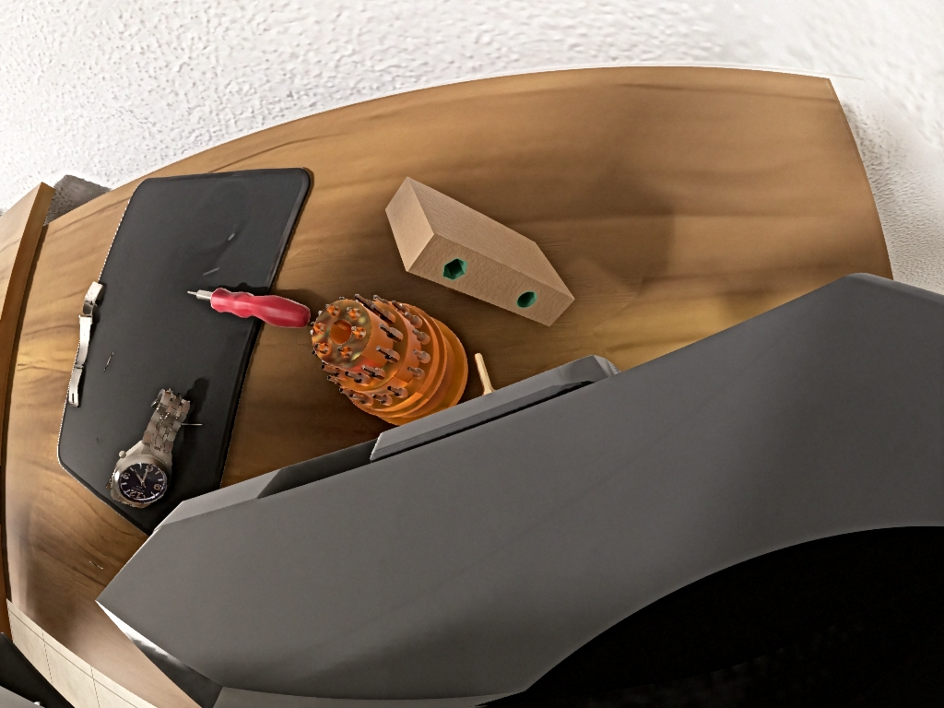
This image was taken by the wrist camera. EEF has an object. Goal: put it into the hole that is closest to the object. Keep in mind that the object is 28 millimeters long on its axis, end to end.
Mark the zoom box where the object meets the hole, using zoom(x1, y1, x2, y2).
zoom(360, 200, 570, 410)
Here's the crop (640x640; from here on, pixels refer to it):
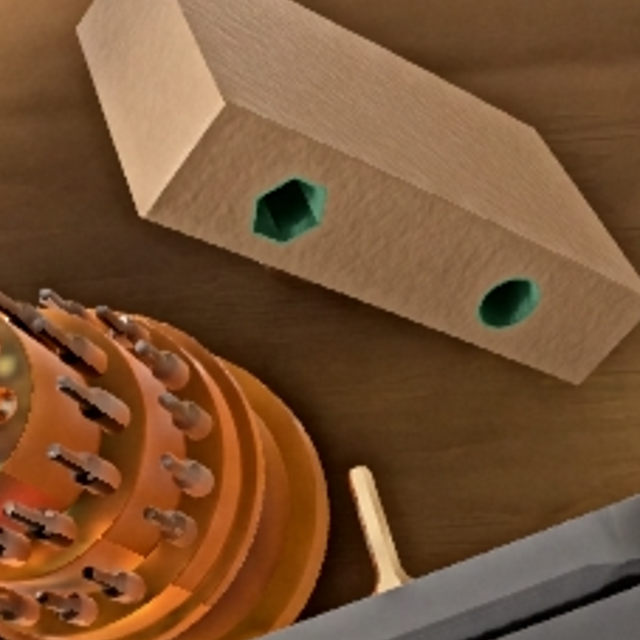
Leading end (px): (356, 467)
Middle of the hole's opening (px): (288, 211)
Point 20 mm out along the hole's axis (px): (351, 345)
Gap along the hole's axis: 33.1 mm
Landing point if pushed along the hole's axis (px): (251, 225)
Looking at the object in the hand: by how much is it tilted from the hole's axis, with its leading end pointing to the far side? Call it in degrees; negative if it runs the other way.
-20.3
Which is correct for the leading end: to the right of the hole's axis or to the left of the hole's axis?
Left
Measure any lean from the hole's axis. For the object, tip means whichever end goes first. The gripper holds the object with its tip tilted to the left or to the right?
The tip is tilted to the right.
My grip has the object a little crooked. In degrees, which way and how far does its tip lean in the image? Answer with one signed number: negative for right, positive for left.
-6.5°
